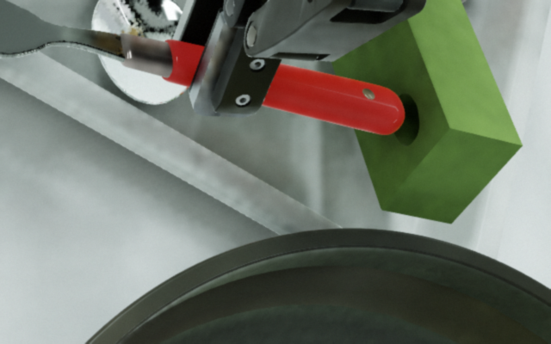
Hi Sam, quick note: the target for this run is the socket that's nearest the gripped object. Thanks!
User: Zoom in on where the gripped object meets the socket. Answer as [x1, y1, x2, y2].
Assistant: [250, 0, 480, 230]
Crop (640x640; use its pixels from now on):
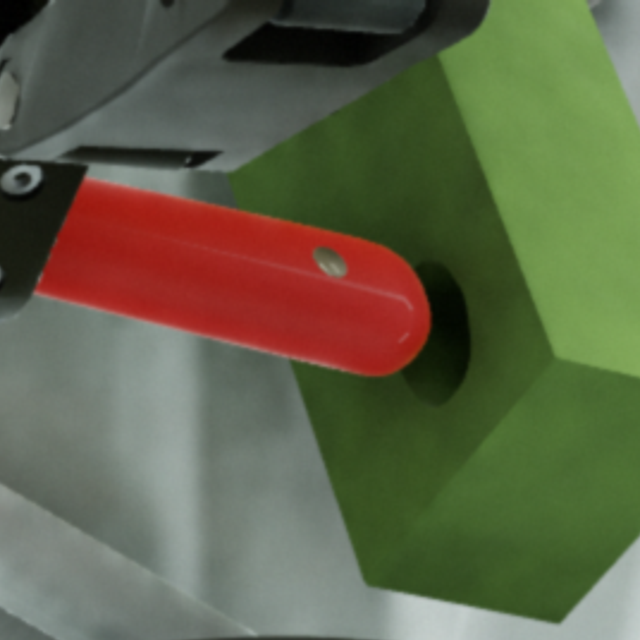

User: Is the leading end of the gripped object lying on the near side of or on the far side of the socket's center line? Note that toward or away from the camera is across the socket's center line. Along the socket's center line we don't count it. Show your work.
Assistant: Leading end at [418, 320], socket at [431, 333]
Gap along the axis ≈ 3.3 mm
Pushed straight in, it lands at [441, 325]
Its miss has a component of 7.3 px to the near side
Scale that way ≈ 4.86 px/mm
Offset = 7.3 / 4.86 = 1.5 mm
Answer: near side

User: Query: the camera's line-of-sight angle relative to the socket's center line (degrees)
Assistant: 55°

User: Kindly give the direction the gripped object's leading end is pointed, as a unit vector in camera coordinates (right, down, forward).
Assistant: [0.84, 0.17, 0.51]

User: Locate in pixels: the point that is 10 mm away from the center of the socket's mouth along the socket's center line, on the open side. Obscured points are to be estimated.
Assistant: [363, 316]
